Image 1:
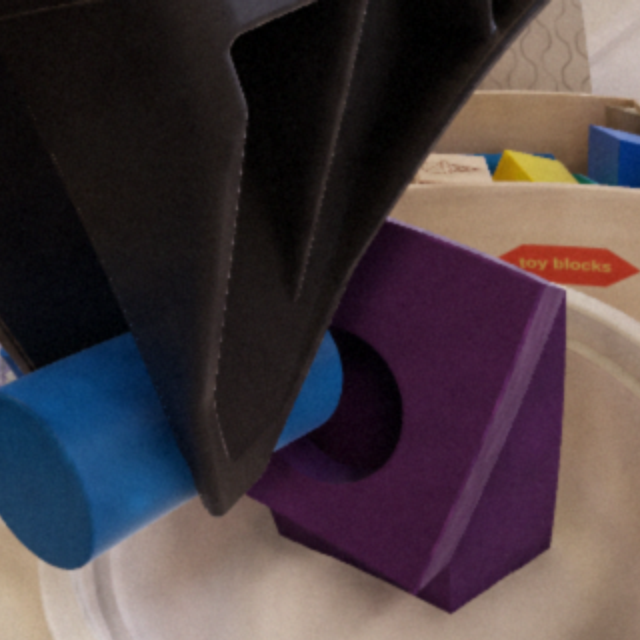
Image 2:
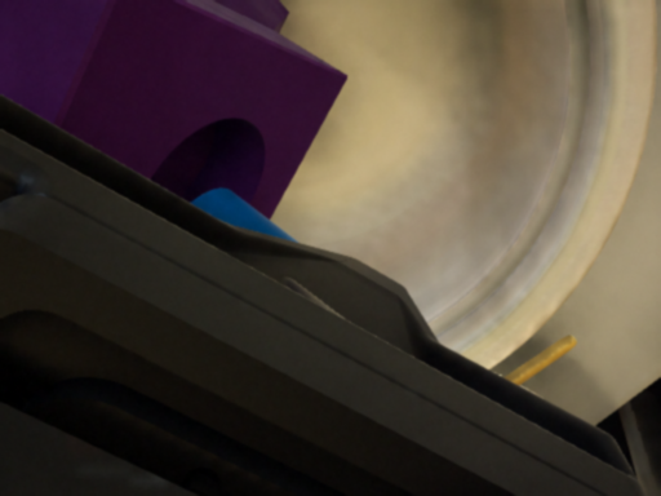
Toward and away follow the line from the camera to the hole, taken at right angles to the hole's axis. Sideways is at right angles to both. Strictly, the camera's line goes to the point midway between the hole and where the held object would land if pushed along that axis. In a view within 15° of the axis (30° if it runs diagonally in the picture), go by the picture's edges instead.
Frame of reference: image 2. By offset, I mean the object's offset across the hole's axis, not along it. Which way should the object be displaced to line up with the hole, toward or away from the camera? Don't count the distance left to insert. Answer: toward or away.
away
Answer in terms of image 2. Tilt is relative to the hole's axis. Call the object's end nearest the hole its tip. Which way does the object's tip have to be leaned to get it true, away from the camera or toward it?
Away
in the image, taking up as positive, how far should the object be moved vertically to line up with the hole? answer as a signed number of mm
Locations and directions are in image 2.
+11.2 mm
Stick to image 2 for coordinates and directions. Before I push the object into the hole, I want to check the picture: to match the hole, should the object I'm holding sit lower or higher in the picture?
higher
